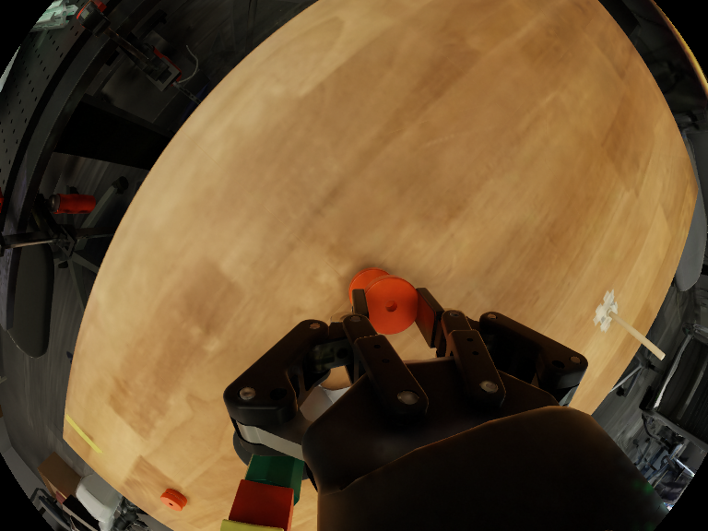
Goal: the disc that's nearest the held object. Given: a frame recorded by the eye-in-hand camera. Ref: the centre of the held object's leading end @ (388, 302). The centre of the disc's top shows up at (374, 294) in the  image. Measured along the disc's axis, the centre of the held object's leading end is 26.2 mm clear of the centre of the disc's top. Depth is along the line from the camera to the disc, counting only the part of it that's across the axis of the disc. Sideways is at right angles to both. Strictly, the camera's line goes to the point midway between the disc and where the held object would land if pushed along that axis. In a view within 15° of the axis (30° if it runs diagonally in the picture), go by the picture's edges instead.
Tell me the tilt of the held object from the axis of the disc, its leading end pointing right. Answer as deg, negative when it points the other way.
0
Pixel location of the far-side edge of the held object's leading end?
(400, 325)
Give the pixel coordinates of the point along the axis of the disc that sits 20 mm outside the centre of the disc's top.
(377, 301)
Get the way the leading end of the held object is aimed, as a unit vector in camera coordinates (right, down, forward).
[-0.05, -0.15, 0.99]
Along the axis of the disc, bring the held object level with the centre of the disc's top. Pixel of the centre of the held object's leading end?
(382, 292)
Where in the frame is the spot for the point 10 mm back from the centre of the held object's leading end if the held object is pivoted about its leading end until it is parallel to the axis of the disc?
(391, 307)
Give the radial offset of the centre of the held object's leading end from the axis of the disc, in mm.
6.3
